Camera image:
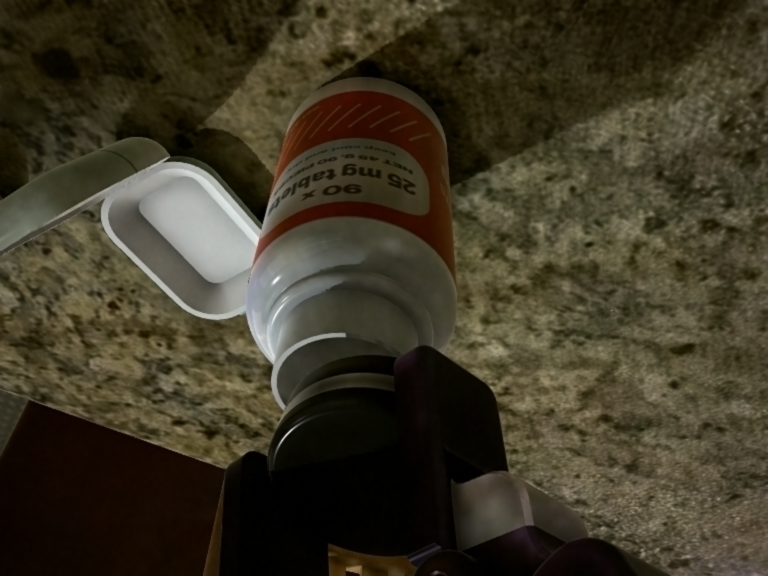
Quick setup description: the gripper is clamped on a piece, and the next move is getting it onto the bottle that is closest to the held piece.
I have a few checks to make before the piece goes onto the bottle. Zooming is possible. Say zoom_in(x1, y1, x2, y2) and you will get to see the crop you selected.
zoom_in(180, 186, 570, 576)
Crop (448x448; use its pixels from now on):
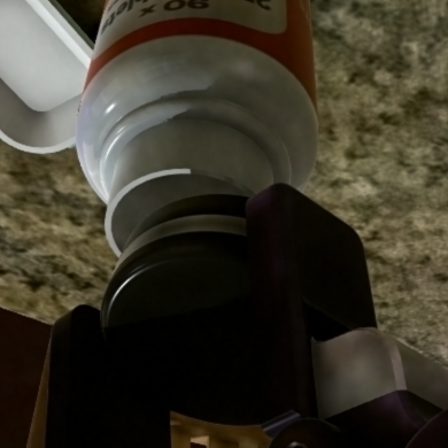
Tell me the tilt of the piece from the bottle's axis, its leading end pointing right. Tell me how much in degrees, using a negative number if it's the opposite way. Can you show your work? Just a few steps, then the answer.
Leading end at (233, 285)
10 mm back along its center line: (223, 326)
If it were straight, that would be at (232, 332)
The difference has a component of 9.0 px left
At about 6.11 px/mm, that's 9.0 / 6.11 = 1.5 mm
Its rear end leans asin(1.5 / 10) = 9° that way, so its leading end points right
Answer: 9
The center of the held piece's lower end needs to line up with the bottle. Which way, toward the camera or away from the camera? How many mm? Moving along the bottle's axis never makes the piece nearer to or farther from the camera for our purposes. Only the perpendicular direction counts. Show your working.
Leading end at (233, 285), bottle at (189, 231)
Gap along the axis ≈ 14.9 mm
Pushed straight on, it lands at (236, 223)
Its miss has a component of 11.2 px toward the camera
Scale that way ≈ 3.78 px/mm
Offset = 11.2 / 3.78 = 3.0 mm
Answer: Away, 3.0 mm
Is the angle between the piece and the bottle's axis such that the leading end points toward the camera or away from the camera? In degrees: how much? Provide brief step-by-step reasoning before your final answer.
Leading end at (233, 285)
10 mm back along its center line: (223, 326)
If it were straight, that would be at (232, 332)
The difference has a component of 4.0 px toward the camera
At about 3.87 px/mm, that's 4.0 / 3.87 = 1.0 mm
Its rear end leans asin(1.0 / 10) = 6° that way, so its leading end points away from the camera
Answer: Away, 6°
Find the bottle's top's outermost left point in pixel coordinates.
(104, 226)
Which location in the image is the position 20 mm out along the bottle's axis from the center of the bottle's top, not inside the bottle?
(181, 317)
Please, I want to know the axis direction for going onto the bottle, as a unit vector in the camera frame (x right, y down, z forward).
[0.03, -0.63, 0.78]
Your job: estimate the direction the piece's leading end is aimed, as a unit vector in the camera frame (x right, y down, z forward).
[0.17, -0.53, 0.83]
